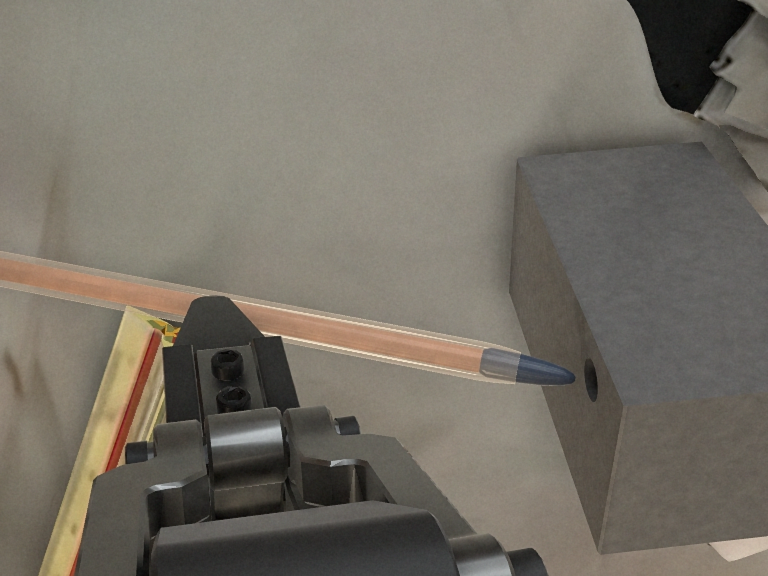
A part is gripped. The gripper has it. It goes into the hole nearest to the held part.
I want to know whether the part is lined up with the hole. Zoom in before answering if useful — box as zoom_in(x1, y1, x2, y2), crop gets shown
zoom_in(390, 280, 640, 530)
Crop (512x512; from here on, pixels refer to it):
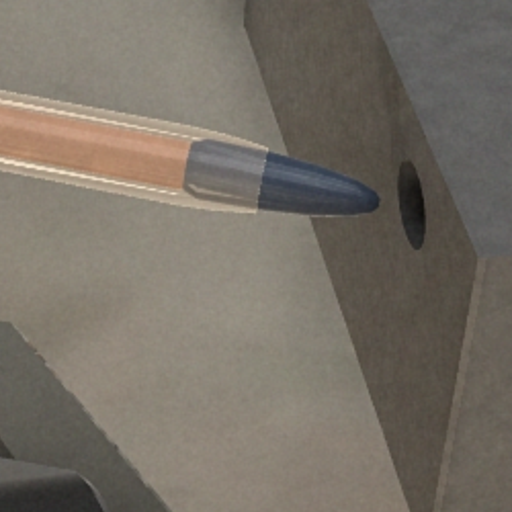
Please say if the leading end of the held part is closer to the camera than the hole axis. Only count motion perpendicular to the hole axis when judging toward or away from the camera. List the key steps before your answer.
Leading end at [379, 203], hole at [411, 204]
Gap along the axis ≈ 2.2 mm
Pushed straight in, it lands at [402, 200]
Its miss has a component of 8.6 px farther from the camera
Scale that way ≈ 2.87 px/mm
Offset = 8.6 / 2.87 = 3.0 mm
=> No
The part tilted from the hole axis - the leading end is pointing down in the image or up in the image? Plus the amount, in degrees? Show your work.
Leading end at [379, 203]
30 mm back along its center line: [70, 144]
If it were straight, that would be at [65, 234]
The difference has a component of 91.1 px up in the image
At about 10.47 px/mm, that's 91.1 / 10.47 = 8.7 mm
Its back end leans asin(8.7 / 30) = 17° that way, so its leading end points down in the image
=> Down, 17°
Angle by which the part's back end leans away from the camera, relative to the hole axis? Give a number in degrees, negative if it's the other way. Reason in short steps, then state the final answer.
If it were straight, the part would be seen about 75° from end-on
It's seen about 88° from end-on
Its back end leans 88 - 75 = 13° farther from the camera, so its leading end points closer to the camera
=> +13
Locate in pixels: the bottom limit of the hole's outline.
[417, 250]
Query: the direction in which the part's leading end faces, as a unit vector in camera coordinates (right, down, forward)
[0.97, 0.17, -0.19]
